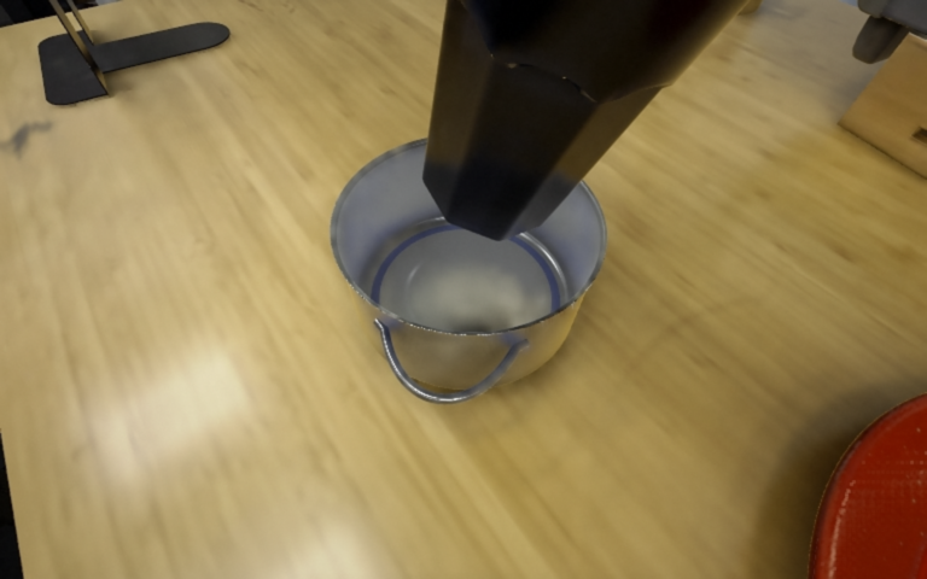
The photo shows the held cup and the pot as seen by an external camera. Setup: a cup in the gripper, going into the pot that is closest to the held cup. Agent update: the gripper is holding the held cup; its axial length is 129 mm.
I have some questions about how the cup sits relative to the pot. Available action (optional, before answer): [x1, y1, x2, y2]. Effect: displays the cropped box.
[330, 0, 890, 560]
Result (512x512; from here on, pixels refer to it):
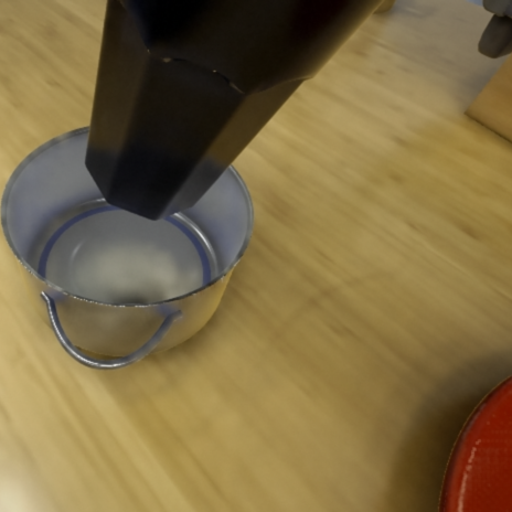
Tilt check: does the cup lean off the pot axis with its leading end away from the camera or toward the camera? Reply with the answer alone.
away
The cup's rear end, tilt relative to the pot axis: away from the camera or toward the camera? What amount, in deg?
toward, 9 degrees
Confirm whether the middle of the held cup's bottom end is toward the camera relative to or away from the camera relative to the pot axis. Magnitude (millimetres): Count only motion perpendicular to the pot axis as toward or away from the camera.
away, 7.8 mm
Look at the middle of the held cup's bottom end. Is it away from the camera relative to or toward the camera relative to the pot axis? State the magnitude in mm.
away, 7.8 mm
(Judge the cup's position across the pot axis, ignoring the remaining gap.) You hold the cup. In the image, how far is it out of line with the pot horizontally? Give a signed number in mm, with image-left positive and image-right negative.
-7.1 mm
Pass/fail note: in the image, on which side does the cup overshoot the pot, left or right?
Right
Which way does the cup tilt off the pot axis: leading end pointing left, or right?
left
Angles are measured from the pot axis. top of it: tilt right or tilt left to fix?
left
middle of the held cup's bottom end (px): (145, 169)
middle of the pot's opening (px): (127, 198)
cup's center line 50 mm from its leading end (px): (186, 78)
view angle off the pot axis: 45 degrees
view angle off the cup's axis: 42 degrees
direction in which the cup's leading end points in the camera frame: [-0.24, 0.42, 0.88]
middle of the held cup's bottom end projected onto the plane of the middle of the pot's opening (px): (143, 187)
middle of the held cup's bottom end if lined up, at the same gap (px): (128, 179)
